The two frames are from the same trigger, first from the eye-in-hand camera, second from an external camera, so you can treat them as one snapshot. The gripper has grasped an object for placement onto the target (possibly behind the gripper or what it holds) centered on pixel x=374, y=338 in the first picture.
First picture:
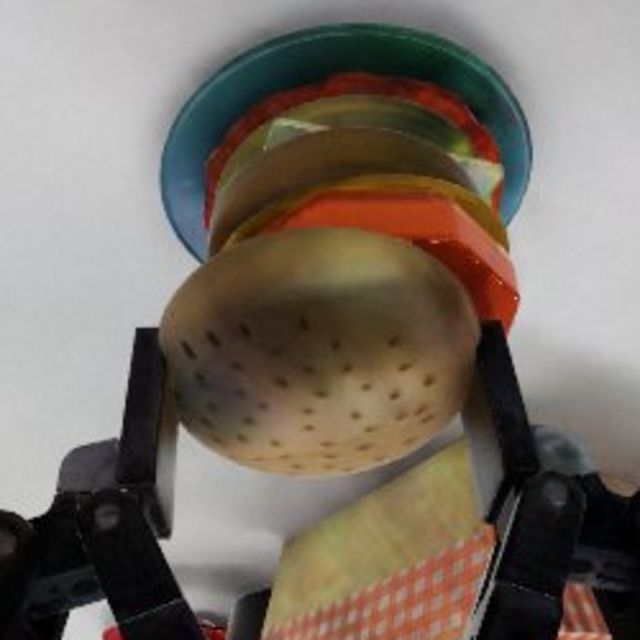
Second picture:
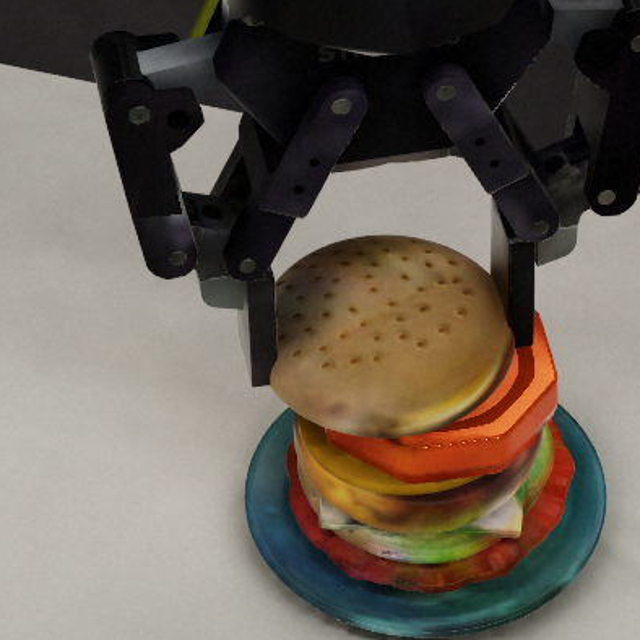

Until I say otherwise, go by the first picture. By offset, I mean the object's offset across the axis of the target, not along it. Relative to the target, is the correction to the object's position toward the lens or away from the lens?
Away from the lens

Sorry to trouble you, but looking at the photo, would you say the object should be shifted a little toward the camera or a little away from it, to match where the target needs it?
away

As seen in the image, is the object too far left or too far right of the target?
Too far left

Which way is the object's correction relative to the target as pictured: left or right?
Right

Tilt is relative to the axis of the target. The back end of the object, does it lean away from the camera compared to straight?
No
